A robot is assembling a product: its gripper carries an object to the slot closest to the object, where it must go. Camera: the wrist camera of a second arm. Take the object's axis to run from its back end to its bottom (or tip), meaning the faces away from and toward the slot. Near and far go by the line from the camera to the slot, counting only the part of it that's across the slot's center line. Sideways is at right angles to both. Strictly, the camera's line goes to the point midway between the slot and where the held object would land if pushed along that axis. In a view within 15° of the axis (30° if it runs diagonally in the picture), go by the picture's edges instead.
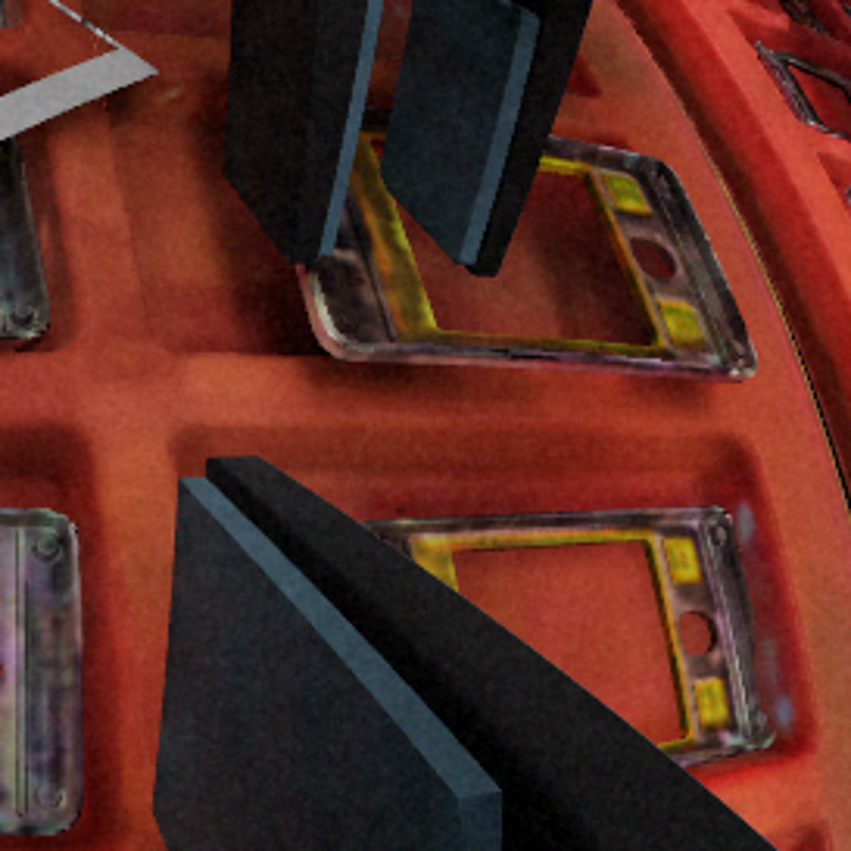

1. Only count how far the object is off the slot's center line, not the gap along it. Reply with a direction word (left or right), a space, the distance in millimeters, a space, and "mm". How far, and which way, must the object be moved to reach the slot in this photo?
left 14.8 mm

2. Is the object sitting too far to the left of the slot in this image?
No

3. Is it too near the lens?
Yes
